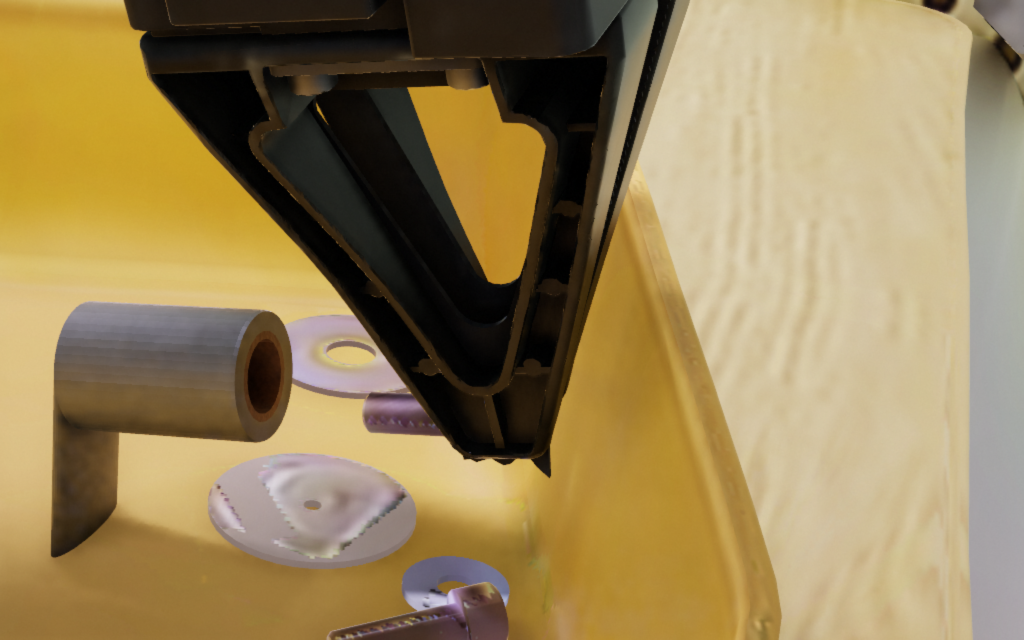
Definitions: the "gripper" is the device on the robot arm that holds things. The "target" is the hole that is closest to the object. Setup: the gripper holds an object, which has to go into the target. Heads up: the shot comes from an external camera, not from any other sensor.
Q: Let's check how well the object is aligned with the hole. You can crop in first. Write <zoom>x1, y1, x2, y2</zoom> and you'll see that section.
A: <zoom>190, 260, 500, 570</zoom>
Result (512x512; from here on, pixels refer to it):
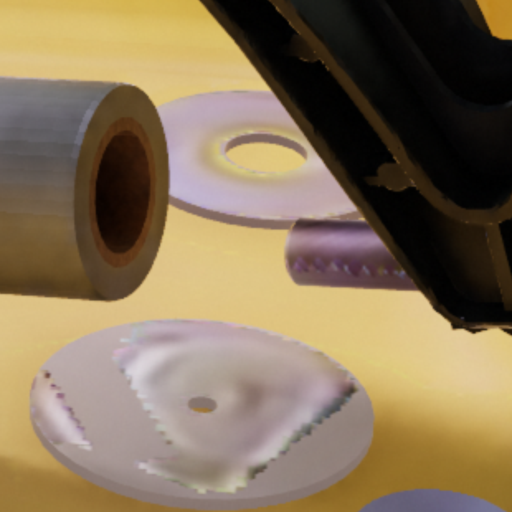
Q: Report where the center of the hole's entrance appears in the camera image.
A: (123, 192)
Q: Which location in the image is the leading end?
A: (294, 251)
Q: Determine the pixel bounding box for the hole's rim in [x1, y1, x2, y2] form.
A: [94, 130, 150, 254]
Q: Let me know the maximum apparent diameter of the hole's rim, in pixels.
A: 124 px
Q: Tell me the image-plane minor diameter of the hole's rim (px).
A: 55 px
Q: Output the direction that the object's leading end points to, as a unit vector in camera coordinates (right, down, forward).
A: [-0.95, -0.03, 0.31]
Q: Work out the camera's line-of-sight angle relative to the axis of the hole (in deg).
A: 64°
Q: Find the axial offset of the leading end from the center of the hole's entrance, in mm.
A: 12.3 mm
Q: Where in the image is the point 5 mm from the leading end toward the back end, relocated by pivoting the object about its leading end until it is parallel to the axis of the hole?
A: (346, 254)
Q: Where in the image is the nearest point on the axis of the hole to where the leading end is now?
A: (250, 200)
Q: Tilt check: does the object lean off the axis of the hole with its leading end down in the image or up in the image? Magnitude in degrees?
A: down, 1°
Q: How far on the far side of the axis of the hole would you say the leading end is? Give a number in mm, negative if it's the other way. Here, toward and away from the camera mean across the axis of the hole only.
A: 10.6
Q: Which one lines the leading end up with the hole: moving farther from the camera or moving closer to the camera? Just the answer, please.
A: closer
